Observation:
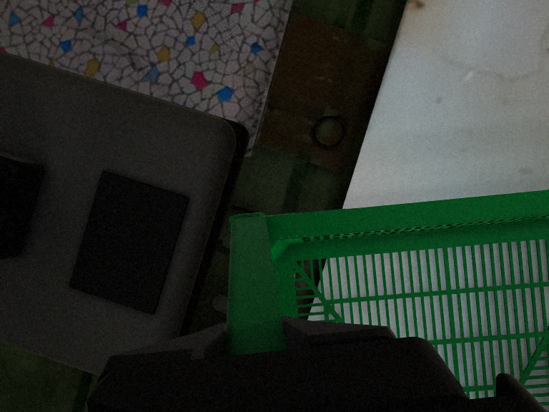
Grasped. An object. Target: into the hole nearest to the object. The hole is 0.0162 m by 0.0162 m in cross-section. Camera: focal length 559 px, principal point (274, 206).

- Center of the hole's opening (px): (246, 230)
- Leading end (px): (249, 230)
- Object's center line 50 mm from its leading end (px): (251, 260)
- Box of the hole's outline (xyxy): [230, 215, 261, 246]
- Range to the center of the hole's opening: 32.3 cm
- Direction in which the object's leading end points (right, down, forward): [-0.06, -0.25, 0.97]
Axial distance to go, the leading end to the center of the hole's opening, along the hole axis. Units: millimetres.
Hard to tell from nearly end-on: probably 0 to 32 mm. A look from the side would help.
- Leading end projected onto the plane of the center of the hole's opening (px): (250, 229)
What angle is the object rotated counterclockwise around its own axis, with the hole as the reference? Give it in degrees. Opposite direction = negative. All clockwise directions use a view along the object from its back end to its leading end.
-2
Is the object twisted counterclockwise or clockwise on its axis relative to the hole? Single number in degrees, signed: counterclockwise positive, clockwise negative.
-2
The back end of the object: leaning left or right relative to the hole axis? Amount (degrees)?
Right, 8°
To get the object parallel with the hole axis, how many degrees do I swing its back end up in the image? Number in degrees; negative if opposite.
13
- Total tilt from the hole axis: 16°
